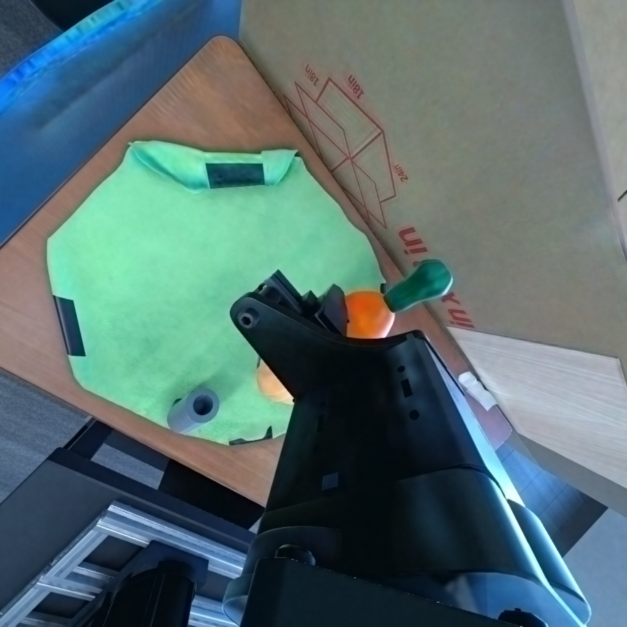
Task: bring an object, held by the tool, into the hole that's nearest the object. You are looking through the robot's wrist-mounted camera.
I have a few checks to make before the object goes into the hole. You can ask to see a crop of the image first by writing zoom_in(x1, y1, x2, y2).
zoom_in(180, 330, 300, 450)
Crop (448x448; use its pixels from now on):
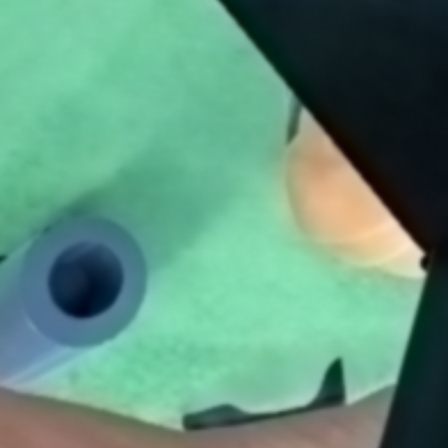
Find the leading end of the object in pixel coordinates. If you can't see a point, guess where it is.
(339, 143)
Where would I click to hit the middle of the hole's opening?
(86, 278)
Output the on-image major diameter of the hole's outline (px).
79
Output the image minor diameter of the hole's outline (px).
73
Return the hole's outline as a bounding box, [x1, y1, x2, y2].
[48, 241, 123, 318]
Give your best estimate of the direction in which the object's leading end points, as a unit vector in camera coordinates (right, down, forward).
[-0.71, 0.49, 0.51]
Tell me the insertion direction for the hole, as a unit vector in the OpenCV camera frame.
[-0.70, 0.49, 0.52]
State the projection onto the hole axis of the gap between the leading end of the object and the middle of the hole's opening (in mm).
96.8
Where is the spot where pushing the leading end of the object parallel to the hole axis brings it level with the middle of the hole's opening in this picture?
(103, 284)
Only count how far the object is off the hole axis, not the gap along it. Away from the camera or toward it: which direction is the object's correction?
Toward the camera.
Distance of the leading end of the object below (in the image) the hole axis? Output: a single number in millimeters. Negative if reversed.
3.3
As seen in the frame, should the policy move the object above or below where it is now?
Above
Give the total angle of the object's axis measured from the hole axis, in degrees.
0.8
